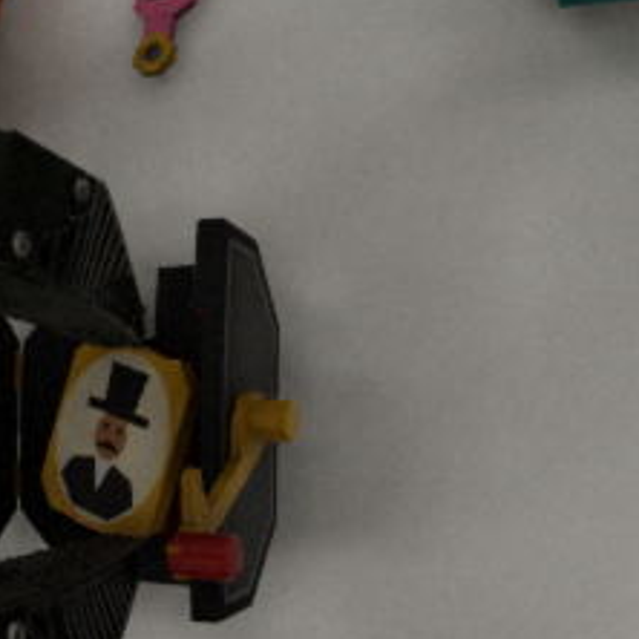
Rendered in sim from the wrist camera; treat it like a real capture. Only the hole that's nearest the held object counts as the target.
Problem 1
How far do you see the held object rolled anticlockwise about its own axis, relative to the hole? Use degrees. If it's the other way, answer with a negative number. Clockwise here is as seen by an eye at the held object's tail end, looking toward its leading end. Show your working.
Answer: Across its leading end, its midline runs from [101, 523] to [152, 350]
Matched to the hole, that would run from [125, 529] to [127, 346]
So it's rolled about 19° clockwise
Answer: -19
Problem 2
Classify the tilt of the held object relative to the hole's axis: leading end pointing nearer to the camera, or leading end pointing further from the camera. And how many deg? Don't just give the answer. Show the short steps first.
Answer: If it were straight, the held object would be seen about 32° from end-on
It's seen about 34° from end-on
Its tail end leans 34 - 32 = 2° further from the camera, so its leading end points nearer to the camera
Answer: nearer, 2 degrees
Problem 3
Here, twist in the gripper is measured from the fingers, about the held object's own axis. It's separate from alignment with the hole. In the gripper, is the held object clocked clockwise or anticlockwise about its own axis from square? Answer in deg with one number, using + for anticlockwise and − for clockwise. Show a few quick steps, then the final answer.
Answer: Across its leading end, its midline runs from [101, 523] to [152, 350]
Square in the fingers, that would run from [125, 529] to [127, 346]
So it's rolled about 19° clockwise
Answer: -19
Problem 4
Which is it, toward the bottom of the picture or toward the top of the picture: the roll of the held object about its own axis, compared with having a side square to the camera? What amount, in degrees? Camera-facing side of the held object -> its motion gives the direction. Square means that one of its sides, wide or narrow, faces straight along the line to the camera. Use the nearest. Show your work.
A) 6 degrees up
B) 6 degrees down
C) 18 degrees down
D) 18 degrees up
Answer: Across its leading end, its midline runs from [101, 523] to [152, 350]
Square to the camera, that would run from [123, 529] to [129, 346]
So it's rolled about 18° toward the bottom of the picture
Answer: C
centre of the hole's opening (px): [125, 439]
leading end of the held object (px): [124, 438]
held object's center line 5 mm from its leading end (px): [114, 437]
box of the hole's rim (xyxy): [65, 344, 191, 536]
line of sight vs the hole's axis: 32 degrees
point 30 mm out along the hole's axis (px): [58, 438]
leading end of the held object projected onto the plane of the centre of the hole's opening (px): [131, 438]
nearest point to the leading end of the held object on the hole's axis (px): [118, 439]
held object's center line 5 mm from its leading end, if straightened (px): [114, 437]
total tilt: 1 degree
